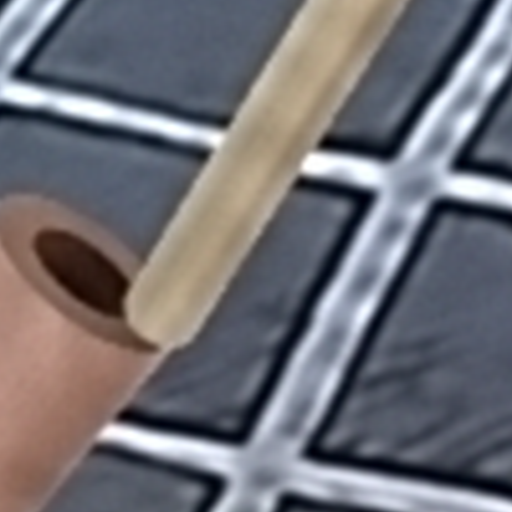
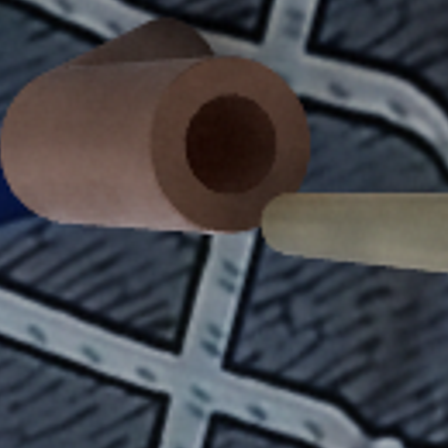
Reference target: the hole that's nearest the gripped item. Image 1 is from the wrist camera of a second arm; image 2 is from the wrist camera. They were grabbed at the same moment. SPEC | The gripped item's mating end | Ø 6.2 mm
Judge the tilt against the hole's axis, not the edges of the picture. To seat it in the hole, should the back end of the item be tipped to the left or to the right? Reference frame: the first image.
right
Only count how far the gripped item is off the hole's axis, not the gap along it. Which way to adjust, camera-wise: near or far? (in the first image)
Far.
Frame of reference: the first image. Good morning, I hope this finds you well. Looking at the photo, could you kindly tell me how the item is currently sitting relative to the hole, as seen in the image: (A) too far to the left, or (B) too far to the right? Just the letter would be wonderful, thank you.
B
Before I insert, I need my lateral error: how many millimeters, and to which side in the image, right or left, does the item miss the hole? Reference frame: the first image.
6 mm, right
